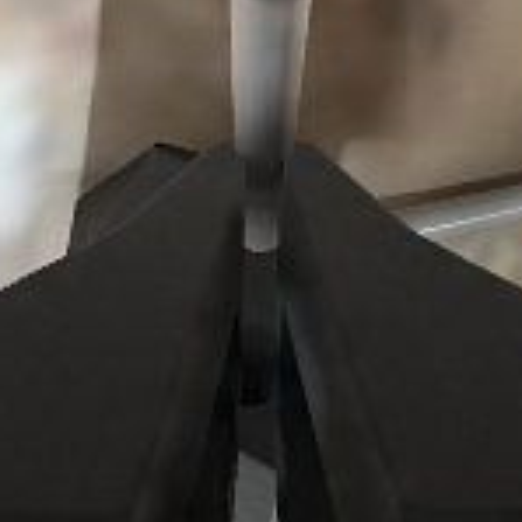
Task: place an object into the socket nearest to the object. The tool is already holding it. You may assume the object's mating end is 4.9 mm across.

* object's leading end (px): [260, 228]
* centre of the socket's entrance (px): [246, 364]
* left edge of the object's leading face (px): [237, 225]
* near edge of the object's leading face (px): [256, 251]
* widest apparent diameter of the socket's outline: 84 px
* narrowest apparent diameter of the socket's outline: 82 px
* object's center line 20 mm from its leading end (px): [265, 123]
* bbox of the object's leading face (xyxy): [236, 206, 285, 252]
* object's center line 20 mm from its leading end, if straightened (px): [282, 109]
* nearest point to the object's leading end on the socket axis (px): [264, 270]
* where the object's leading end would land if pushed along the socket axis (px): [243, 324]
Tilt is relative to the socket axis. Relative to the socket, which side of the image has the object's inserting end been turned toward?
Right
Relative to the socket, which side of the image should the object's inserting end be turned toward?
Left
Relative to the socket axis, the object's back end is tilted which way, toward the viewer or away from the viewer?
toward
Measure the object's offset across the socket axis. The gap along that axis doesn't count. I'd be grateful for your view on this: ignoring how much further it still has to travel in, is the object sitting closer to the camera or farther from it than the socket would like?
farther
